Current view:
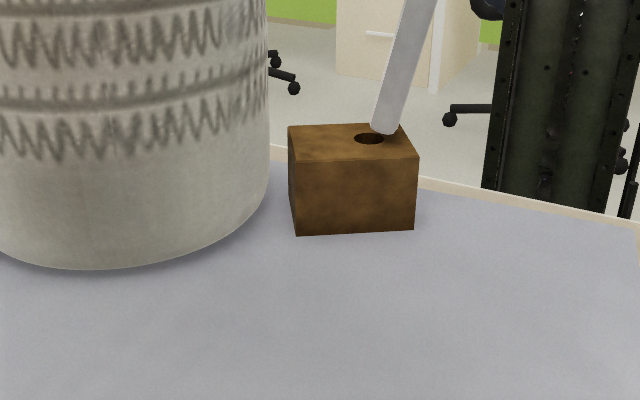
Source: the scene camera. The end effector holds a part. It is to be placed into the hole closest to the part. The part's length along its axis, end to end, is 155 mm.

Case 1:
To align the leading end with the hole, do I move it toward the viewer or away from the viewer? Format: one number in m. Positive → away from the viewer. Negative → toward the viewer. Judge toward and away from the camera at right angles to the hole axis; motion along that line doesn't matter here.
+0.0007
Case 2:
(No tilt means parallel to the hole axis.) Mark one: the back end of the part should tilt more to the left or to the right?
left
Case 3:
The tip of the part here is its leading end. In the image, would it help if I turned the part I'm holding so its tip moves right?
Yes
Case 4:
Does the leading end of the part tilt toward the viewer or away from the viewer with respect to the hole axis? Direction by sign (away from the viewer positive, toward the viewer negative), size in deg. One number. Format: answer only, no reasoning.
+3
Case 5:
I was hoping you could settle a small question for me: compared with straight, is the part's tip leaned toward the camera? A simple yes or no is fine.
No
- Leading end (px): (381, 129)
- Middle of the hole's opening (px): (369, 138)
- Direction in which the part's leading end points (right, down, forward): [-0.22, 0.83, 0.51]
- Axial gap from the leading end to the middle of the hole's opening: 0.0031 m
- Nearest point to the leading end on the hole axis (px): (369, 128)
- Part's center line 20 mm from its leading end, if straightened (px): (385, 58)
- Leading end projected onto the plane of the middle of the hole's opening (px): (381, 140)
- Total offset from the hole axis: 0.0035 m
